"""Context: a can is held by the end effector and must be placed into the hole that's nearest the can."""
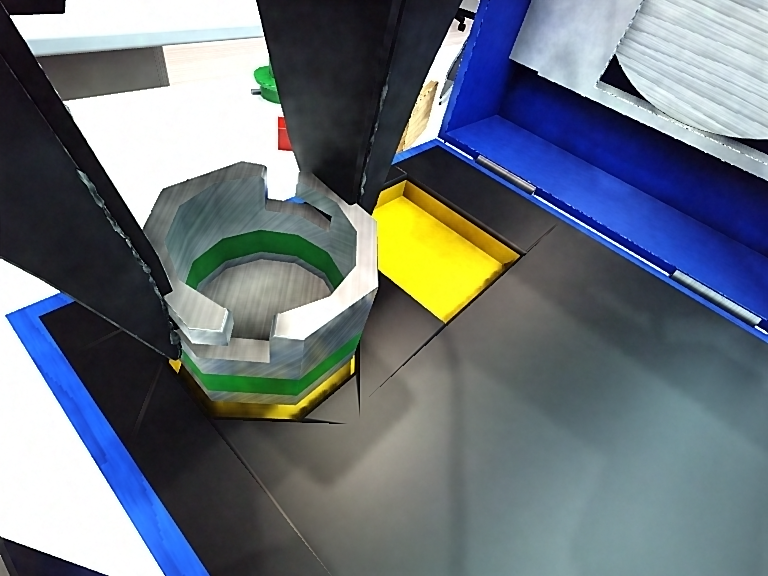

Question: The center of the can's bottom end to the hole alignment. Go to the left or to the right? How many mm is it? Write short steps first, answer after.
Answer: Leading end at x=269, y=320, hole at x=271, y=332
Gap along the axis ≈ 5.0 mm
Pushed straight in, it lands at x=269, y=332
Its miss has a component of 1.1 px to the left
Scale that way ≈ 4.11 px/mm
Offset = 1.1 / 4.11 = 0.3 mm
Final answer: Right, 0.3 mm
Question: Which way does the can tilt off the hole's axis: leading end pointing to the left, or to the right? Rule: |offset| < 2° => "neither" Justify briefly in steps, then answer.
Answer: Leading end at x=269, y=320
30 mm back along its center line: x=268, y=236
If it were straight, that would be at x=263, y=225
The difference has a component of 4.0 px to the right
At about 5.59 px/mm, that's 4.0 / 5.59 = 0.7 mm
Its top leans asin(0.7 / 30) = 1° that way, so its leading end points to the left
Final answer: neither
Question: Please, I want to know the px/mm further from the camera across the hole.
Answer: 3.2
